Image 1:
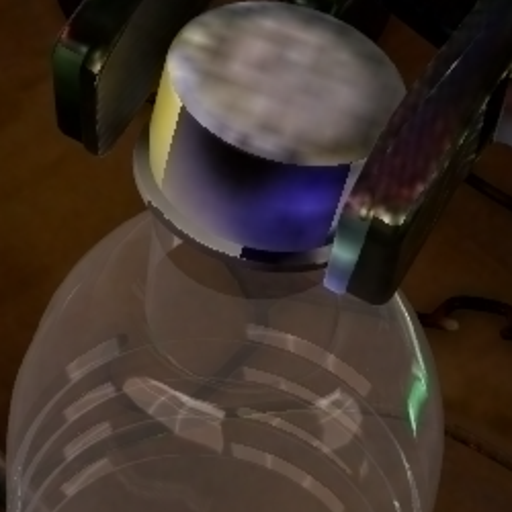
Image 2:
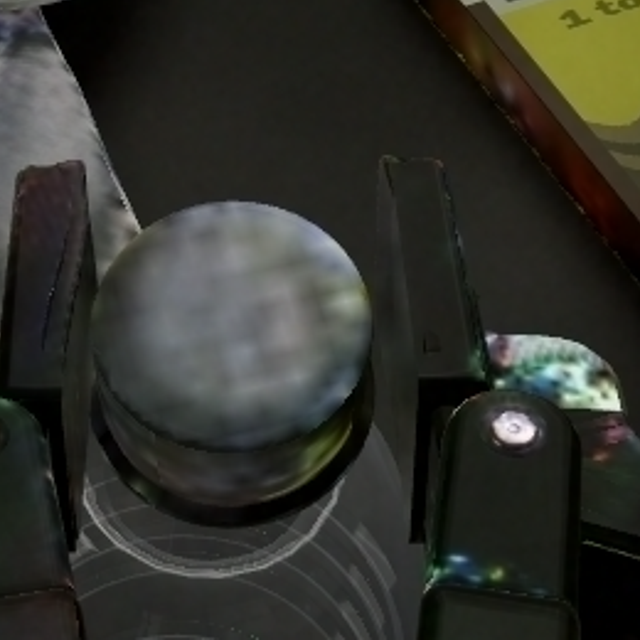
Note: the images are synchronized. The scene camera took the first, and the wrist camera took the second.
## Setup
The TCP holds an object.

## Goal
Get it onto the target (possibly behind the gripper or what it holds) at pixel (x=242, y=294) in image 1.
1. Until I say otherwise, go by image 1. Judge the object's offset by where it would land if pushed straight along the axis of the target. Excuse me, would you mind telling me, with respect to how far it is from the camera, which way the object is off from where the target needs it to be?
Too far from the camera
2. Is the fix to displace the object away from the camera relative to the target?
No
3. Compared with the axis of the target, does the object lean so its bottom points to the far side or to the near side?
near side
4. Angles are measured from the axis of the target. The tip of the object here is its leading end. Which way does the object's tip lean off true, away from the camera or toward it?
Toward
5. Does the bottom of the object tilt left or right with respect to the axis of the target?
left
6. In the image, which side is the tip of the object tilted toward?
Left
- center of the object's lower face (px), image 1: [257, 183]
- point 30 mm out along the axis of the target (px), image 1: [265, 143]
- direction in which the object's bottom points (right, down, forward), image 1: [-0.18, 0.69, 0.70]
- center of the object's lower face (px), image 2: [231, 393]
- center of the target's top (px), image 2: [209, 454]
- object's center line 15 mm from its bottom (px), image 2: [230, 332]
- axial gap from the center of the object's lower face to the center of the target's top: 18.0 mm
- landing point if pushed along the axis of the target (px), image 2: [223, 479]
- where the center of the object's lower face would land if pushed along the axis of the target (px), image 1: [244, 270]
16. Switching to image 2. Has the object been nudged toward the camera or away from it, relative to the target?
Toward it
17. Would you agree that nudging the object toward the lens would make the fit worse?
Yes
